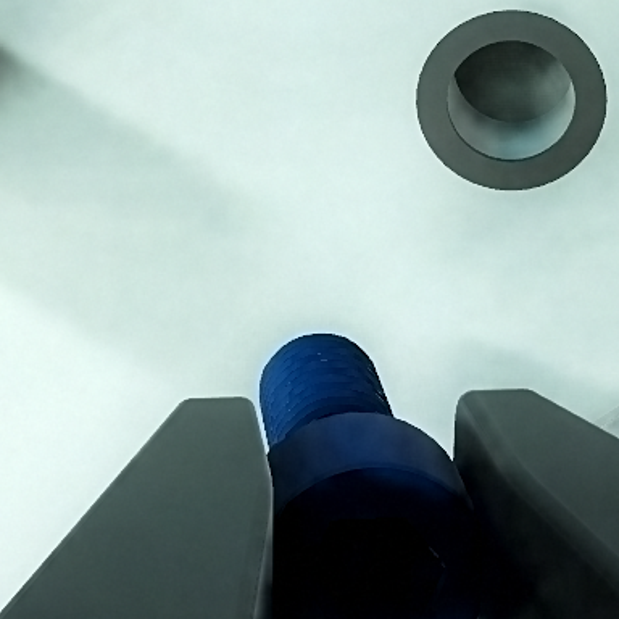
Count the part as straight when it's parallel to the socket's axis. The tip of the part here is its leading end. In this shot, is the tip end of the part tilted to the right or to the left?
It's tilted to the left.
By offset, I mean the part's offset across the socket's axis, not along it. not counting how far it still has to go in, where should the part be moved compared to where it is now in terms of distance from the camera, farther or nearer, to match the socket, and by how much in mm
nearer, 18.4 mm
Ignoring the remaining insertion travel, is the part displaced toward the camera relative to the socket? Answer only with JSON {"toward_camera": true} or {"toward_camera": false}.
{"toward_camera": false}
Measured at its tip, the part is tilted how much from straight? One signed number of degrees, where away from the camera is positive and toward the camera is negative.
+6°
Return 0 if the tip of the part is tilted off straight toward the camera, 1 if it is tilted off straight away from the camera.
1
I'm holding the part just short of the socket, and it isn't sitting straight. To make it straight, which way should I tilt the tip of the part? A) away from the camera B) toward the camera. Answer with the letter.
B
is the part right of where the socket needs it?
no
